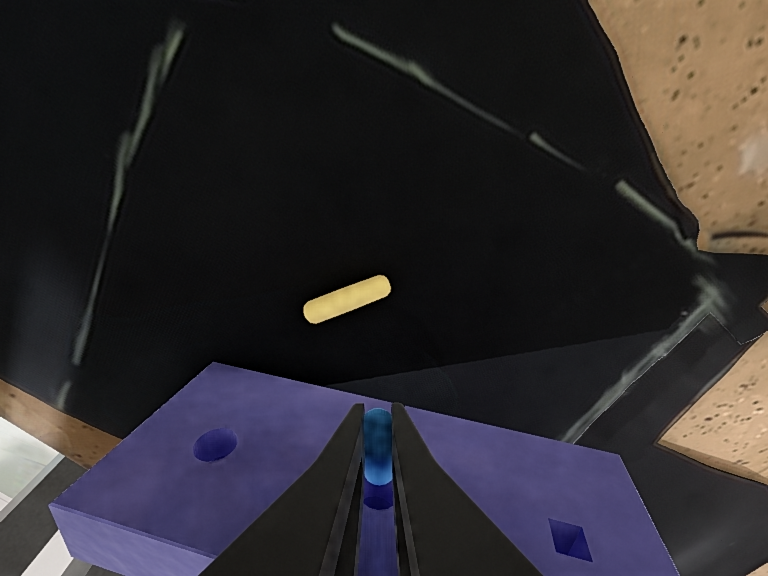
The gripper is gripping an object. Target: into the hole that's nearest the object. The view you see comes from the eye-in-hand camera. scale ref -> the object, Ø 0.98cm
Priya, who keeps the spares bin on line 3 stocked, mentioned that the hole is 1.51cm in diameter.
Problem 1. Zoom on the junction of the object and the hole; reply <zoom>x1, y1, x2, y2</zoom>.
<zoom>290, 380, 460, 550</zoom>
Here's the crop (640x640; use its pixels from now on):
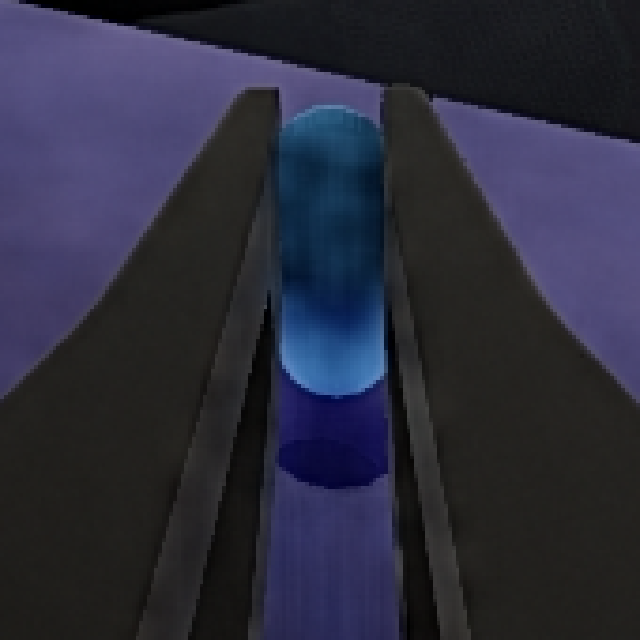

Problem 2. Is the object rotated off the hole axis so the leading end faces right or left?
right

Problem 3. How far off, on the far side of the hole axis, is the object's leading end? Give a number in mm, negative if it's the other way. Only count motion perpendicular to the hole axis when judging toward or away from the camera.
-3

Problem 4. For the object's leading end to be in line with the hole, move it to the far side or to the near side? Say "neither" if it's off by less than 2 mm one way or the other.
far side

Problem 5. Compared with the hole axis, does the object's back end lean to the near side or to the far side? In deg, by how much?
near side, 2 degrees

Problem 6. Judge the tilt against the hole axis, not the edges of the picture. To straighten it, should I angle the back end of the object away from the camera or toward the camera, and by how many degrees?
Away from the camera, 2 degrees

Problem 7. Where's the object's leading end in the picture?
[338, 356]

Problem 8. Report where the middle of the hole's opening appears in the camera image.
[334, 406]

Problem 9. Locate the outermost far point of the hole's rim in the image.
[344, 333]

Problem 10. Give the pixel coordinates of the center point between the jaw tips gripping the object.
[332, 147]

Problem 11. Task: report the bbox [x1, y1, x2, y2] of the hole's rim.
[249, 332, 417, 489]

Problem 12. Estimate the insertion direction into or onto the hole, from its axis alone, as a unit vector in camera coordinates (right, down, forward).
[-0.10, 0.91, 0.40]

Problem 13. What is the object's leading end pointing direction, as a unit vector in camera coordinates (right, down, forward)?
[0.03, 0.91, 0.42]

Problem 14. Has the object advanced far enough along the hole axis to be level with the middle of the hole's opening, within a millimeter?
no

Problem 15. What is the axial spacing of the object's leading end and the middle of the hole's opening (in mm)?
10 mm

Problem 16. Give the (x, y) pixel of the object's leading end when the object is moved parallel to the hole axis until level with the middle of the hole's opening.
[327, 436]

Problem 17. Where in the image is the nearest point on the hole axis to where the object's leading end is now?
[345, 326]
